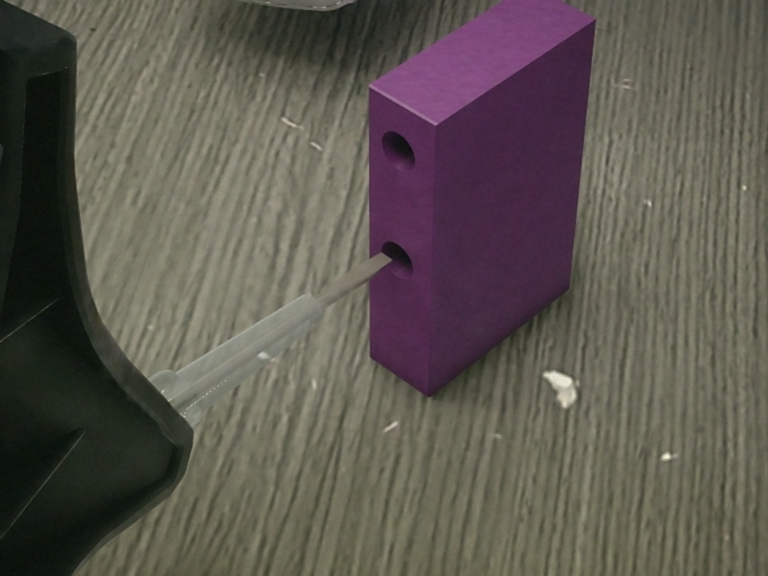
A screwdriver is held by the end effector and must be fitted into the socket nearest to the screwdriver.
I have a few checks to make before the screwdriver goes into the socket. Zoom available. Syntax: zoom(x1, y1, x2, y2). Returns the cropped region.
zoom(260, 150, 460, 350)
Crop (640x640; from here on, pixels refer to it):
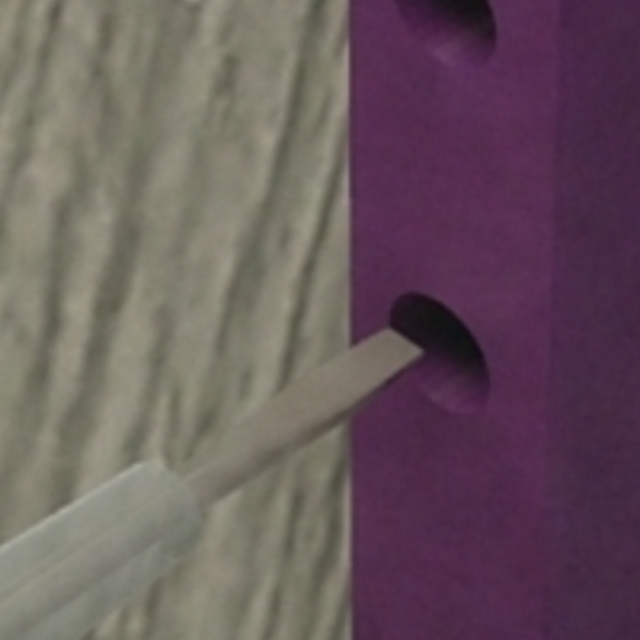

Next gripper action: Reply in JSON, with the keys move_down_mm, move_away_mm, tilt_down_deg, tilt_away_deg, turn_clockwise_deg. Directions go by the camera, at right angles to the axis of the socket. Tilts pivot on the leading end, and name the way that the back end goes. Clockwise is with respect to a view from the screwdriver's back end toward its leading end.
{"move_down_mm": 1.7, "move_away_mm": 0.9, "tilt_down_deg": 1, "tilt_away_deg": 10, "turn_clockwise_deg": 0}

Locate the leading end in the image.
[405, 342]

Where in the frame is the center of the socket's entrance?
[439, 353]

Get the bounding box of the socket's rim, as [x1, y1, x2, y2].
[388, 292, 490, 413]

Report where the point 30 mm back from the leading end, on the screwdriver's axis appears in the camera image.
[89, 558]

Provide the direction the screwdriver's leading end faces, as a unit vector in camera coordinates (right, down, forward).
[0.61, -0.43, 0.67]

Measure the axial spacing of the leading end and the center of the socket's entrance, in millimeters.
2.1 mm

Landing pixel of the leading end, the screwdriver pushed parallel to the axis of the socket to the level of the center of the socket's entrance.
[429, 325]

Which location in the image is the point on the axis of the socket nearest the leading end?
[415, 370]
